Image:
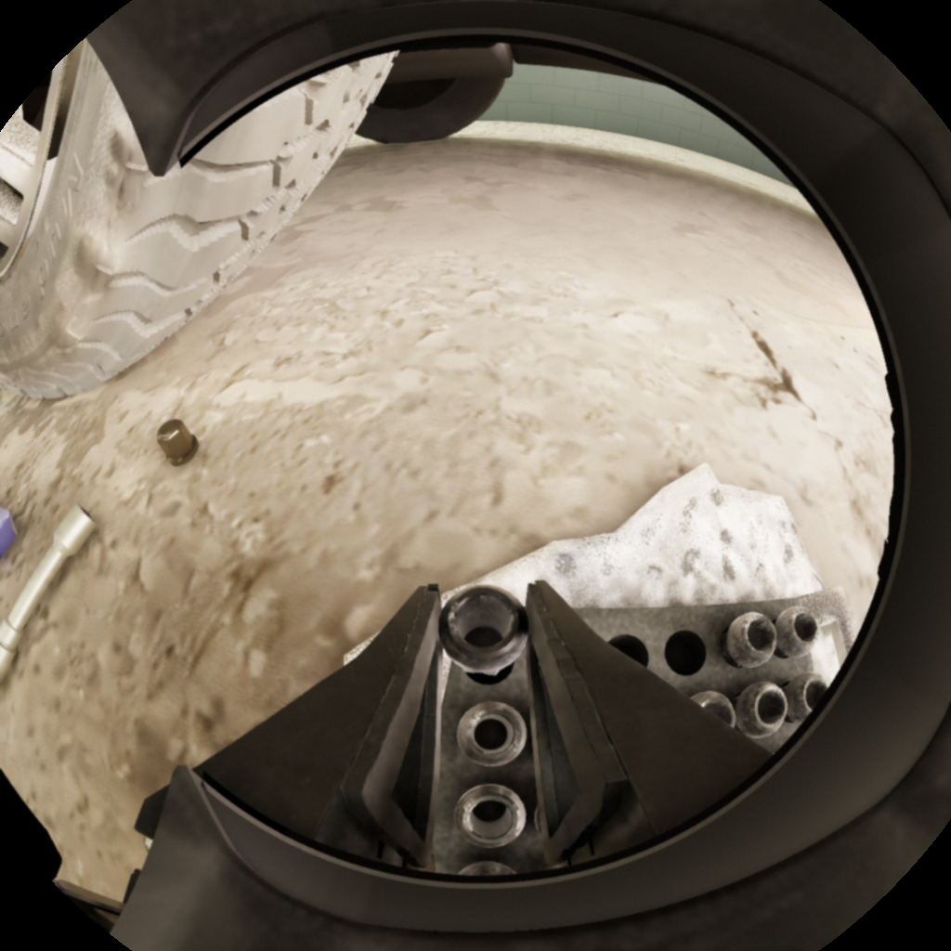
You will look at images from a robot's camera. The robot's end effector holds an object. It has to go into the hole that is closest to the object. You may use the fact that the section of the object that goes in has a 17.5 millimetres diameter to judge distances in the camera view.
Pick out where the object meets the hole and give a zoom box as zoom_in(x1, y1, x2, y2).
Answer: zoom_in(410, 570, 560, 720)
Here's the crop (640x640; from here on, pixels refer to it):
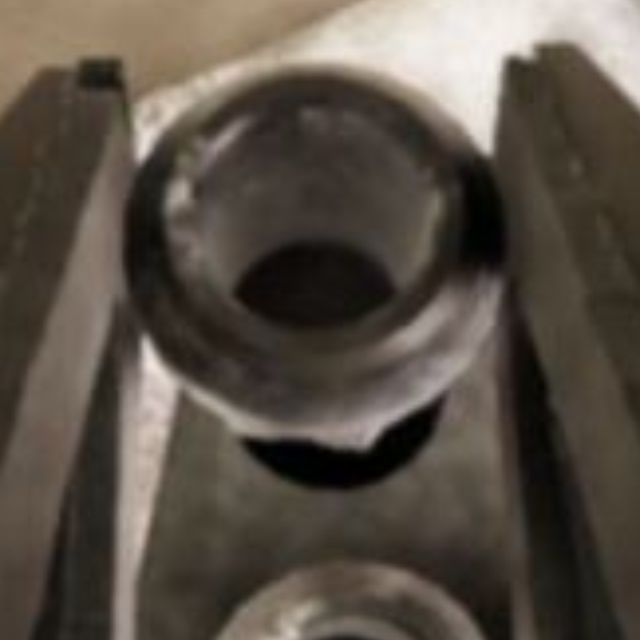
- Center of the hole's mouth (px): (334, 383)
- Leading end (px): (315, 337)
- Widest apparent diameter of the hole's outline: 222 px
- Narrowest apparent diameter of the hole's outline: 209 px
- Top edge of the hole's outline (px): (333, 278)
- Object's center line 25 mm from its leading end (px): (314, 230)
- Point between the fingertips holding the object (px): (312, 139)
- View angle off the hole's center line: 11.5°
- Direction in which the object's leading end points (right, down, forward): [0.02, 0.62, 0.78]
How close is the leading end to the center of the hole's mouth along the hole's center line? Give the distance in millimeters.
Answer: Hard to tell from nearly end-on: roughly 25 to 41 mm. A look from the side would settle it.
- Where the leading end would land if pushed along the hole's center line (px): (310, 410)
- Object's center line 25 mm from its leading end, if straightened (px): (321, 237)
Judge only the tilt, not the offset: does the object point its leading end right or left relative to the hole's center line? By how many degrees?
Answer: Right, 0.9°
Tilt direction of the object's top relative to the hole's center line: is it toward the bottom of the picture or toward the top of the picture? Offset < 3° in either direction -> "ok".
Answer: ok
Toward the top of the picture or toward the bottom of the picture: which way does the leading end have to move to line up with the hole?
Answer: Up
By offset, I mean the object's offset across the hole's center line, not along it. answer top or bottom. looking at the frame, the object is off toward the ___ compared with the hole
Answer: bottom
